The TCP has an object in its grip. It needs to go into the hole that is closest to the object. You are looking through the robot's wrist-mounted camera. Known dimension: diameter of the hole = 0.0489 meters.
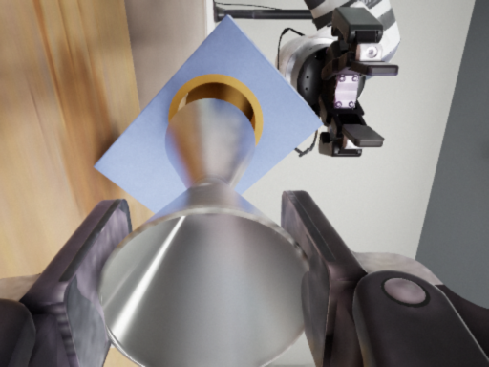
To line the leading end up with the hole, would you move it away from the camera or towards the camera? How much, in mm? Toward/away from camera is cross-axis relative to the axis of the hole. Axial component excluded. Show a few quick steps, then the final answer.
Leading end at (210, 144), hole at (215, 123)
Gap along the axis ≈ 31.9 mm
Pushed straight in, it lands at (215, 126)
Its miss has a component of 3.2 px away from the camera
Scale that way ≈ 1.56 px/mm
Offset = 3.2 / 1.56 = 2.1 mm
=> 2.1 mm towards
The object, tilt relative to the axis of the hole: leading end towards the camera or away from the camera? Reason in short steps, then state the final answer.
If it were straight, the object would be seen about 21° from end-on
It's seen about 15° from end-on
Its tail end leans 21 - 15 = 6° towards the camera, so its leading end points away from the camera
=> Away
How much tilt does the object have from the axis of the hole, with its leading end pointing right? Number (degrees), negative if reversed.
-4
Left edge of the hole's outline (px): (176, 112)
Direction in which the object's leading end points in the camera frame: [-0.10, -0.38, 0.92]
